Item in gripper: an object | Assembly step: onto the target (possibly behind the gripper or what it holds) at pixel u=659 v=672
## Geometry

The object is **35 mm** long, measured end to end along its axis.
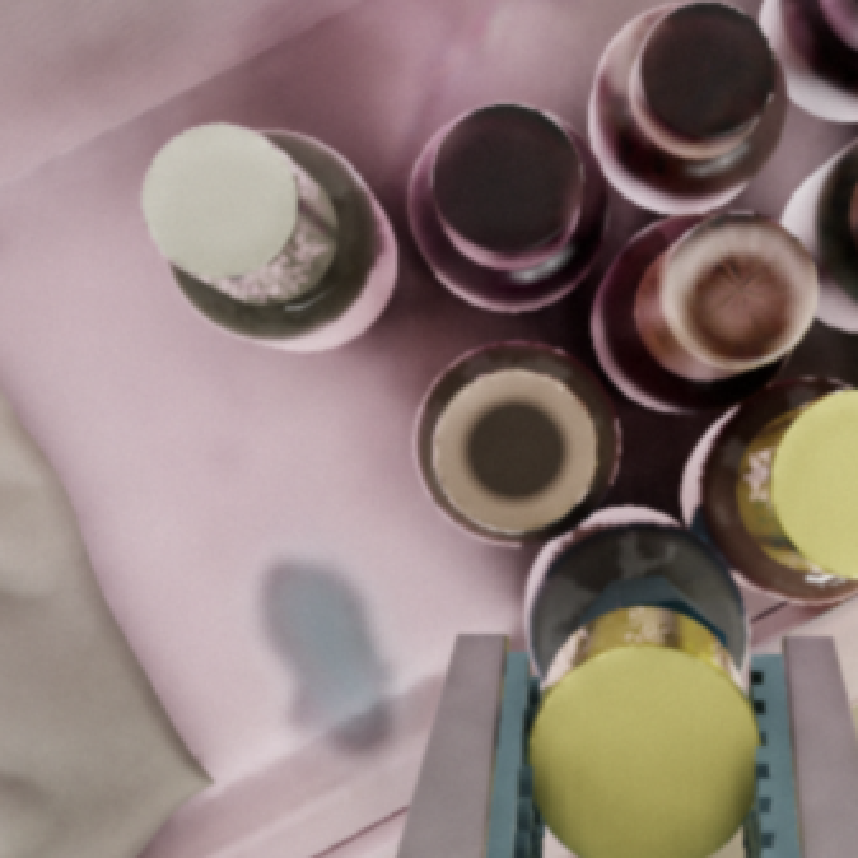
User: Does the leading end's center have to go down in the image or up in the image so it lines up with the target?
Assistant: Up
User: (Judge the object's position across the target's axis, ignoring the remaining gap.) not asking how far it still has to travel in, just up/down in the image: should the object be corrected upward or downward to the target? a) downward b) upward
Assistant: b
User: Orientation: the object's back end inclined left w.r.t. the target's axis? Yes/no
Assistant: Yes
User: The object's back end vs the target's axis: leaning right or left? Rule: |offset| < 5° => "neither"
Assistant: neither
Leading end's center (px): (643, 706)
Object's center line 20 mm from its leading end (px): (644, 735)
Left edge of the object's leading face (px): (542, 707)
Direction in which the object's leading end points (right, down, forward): [-0.06, -0.03, 1.00]
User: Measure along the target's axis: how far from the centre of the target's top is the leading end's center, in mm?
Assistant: Hard to tell when looking along the axis: roughly 0 to 12 mm. A look from the side would settle it.
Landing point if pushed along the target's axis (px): (638, 694)
